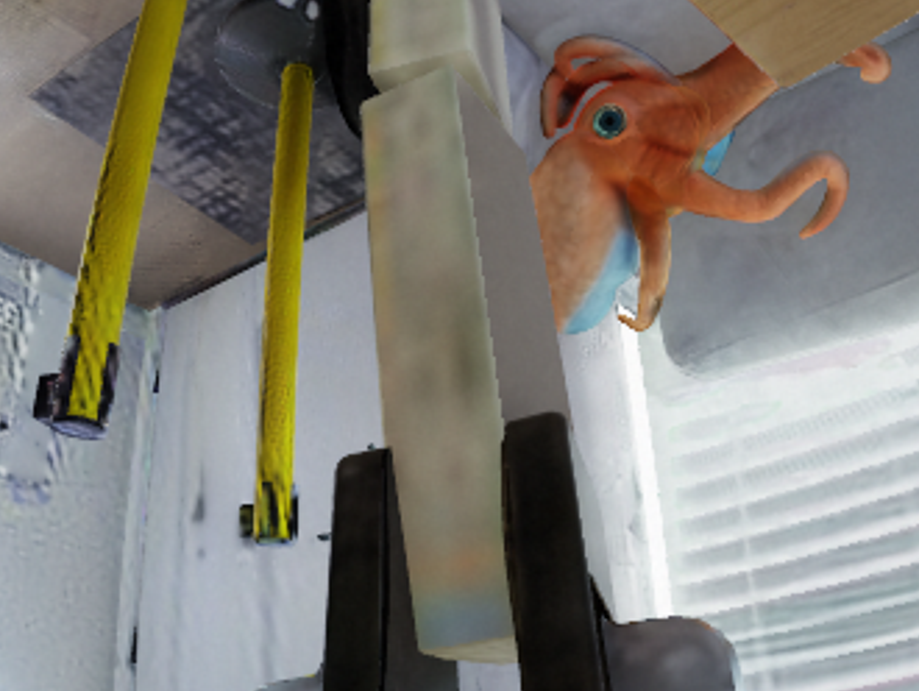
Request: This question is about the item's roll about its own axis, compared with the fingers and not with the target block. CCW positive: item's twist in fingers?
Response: +11°
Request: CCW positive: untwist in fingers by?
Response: -11°
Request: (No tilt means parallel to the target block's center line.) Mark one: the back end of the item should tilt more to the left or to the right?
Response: left
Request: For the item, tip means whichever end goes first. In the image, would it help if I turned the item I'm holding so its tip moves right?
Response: Yes
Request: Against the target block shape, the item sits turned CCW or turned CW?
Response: CCW
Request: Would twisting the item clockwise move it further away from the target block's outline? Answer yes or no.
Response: No
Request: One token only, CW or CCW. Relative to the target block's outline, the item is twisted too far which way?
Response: CCW
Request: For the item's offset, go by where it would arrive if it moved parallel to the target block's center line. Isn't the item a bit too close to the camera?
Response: No
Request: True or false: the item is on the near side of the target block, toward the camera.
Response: False
